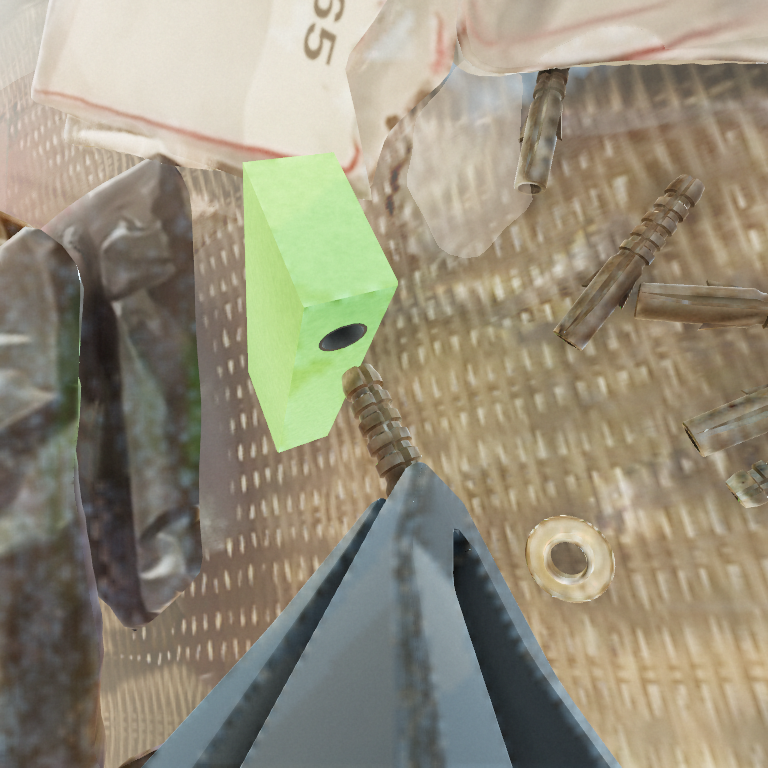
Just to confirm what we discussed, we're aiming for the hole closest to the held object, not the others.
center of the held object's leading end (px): [355, 371]
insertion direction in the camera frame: [-0.40, -0.88, 0.28]
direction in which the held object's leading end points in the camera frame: [-0.41, -0.83, 0.37]

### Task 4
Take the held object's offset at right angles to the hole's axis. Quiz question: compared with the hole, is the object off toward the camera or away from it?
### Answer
Away from it

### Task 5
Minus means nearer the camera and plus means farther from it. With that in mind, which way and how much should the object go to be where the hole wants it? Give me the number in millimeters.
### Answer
-3.0 mm

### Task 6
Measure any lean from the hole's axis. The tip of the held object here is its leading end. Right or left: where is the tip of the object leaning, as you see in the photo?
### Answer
left

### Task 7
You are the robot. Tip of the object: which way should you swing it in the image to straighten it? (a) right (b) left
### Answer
a
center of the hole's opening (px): [343, 337]
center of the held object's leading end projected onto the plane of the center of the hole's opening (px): [343, 343]
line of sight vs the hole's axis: 66.9°

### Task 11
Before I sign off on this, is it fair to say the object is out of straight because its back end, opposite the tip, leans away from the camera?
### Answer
No

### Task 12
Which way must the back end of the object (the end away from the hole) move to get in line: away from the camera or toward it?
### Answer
Away from the camera
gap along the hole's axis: 7.4 mm
